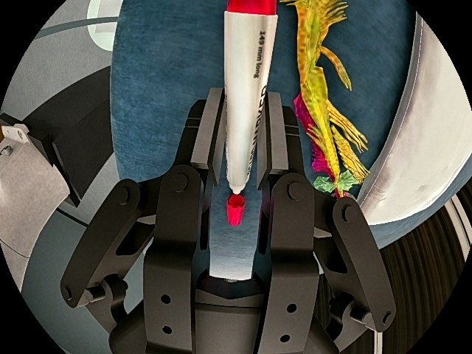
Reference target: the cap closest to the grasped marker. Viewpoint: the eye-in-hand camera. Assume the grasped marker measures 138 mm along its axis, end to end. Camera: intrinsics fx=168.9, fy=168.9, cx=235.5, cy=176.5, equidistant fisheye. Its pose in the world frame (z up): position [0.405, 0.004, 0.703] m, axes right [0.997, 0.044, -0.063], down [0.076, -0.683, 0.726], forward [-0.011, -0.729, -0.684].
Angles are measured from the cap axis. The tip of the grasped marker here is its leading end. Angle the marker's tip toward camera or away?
toward
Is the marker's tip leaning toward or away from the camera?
It's leaning away from the camera.
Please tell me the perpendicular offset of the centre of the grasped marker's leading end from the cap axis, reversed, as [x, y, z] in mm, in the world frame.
[0.1, 0.0, -2.8]
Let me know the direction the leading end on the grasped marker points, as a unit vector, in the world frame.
[0.00, -0.97, -0.25]
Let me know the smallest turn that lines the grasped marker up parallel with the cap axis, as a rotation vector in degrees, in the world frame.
[-14, 0, 0]
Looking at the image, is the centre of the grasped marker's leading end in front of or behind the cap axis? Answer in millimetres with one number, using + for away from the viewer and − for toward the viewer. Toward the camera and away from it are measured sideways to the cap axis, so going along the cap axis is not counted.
-3
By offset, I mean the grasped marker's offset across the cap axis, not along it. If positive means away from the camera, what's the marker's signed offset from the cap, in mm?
-3 mm
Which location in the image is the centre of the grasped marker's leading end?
[236, 194]
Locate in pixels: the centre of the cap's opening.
[235, 200]
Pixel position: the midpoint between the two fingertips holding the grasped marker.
[243, 115]
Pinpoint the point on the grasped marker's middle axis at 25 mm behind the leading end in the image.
[237, 180]
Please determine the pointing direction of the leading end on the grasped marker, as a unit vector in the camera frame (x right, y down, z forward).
[-0.03, 0.48, 0.87]
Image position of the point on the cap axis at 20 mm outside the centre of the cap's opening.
[236, 187]
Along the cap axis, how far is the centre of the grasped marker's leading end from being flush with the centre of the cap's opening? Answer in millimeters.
14 mm
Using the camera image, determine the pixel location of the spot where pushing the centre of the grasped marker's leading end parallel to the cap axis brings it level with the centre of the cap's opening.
[235, 203]
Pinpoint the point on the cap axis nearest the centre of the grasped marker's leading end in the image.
[236, 191]
